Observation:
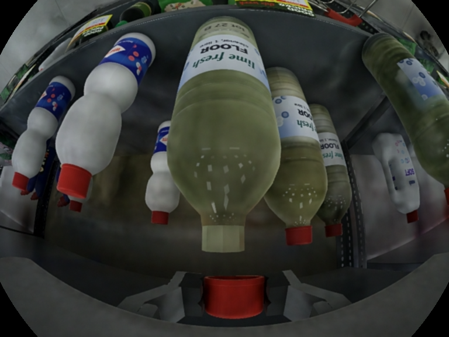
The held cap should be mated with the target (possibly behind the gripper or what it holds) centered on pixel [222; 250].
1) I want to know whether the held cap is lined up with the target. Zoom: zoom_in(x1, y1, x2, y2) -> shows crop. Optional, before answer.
zoom_in(150, 177, 310, 337)
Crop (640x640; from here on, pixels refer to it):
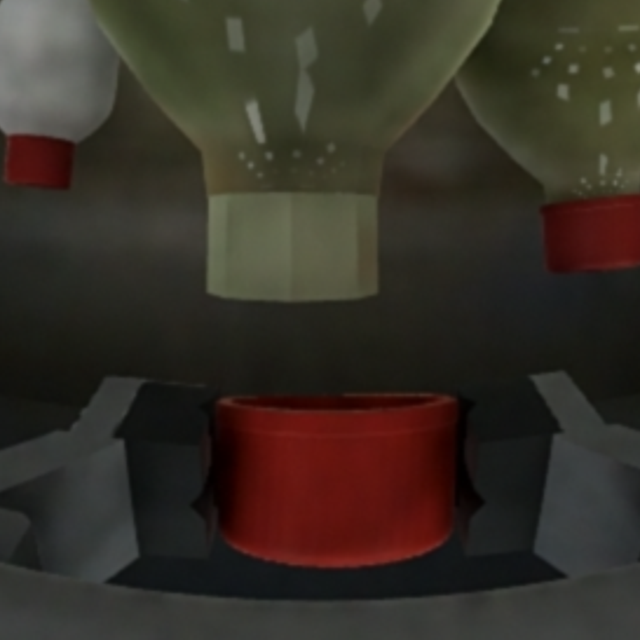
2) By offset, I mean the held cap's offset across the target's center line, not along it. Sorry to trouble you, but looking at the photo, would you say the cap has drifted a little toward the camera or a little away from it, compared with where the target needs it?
toward
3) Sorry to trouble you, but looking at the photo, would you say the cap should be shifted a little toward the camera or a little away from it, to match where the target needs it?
away
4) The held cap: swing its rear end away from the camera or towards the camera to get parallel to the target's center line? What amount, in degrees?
9 degrees away
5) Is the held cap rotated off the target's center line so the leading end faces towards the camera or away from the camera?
Away
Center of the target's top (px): (291, 294)
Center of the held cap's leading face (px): (336, 402)
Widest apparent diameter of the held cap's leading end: 246 px
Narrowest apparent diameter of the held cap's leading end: 18 px
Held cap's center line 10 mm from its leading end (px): (336, 475)
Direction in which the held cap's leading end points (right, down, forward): [0.01, -0.85, 0.53]
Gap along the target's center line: 13.4 mm
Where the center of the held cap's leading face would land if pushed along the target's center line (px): (336, 303)
